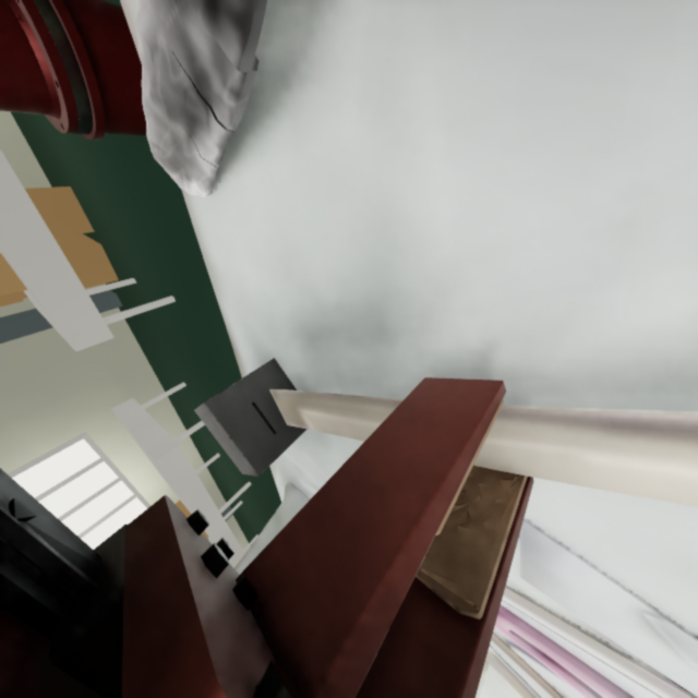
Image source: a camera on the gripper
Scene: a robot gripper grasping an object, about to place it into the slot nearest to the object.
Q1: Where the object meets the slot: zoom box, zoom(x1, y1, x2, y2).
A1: zoom(230, 340, 380, 490)
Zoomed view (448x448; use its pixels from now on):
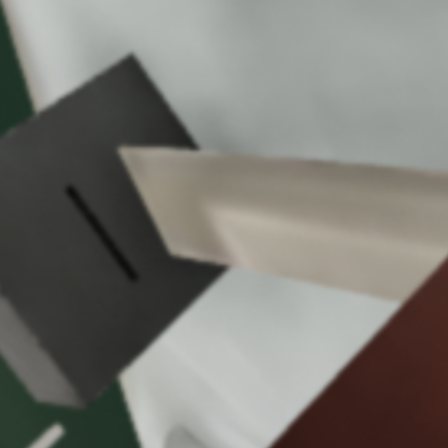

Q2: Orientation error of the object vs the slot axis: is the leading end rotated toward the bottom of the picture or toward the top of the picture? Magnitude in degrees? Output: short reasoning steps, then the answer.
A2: Leading end at [145, 201]
50 mm back along its center line: [306, 220]
If it were straight, that would be at [274, 157]
The difference has a component of 70.3 px toward the bottom of the picture
At about 6.44 px/mm, that's 70.3 / 6.44 = 10.9 mm
Its tail end leans asin(10.9 / 50) = 13° that way, so its leading end points toward the top of the picture
So: Up, 13 degrees

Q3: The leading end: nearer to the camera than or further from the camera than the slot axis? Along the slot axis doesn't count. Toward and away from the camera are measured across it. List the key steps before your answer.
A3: Leading end at [145, 201], slot at [102, 234]
Gap along the axis ≈ 18.0 mm
Pushed straight in, it lands at [112, 212]
Its miss has a component of 15.4 px further from the camera
Scale that way ≈ 4.55 px/mm
Offset = 15.4 / 4.55 = 3.4 mm
So: Further

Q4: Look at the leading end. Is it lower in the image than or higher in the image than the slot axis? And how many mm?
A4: Higher, 3.9 mm

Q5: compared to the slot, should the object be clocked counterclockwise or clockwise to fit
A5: counterclockwise

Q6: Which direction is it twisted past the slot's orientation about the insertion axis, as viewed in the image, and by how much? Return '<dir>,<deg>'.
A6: clockwise,4

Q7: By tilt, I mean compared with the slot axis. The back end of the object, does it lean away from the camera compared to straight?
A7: Yes

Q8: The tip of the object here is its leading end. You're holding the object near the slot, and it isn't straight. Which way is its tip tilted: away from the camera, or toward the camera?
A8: toward
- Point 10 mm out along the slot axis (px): [119, 229]
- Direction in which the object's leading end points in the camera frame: [-0.70, 0.10, 0.71]
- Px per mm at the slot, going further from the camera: 4.6
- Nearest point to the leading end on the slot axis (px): [135, 224]
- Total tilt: 13 degrees
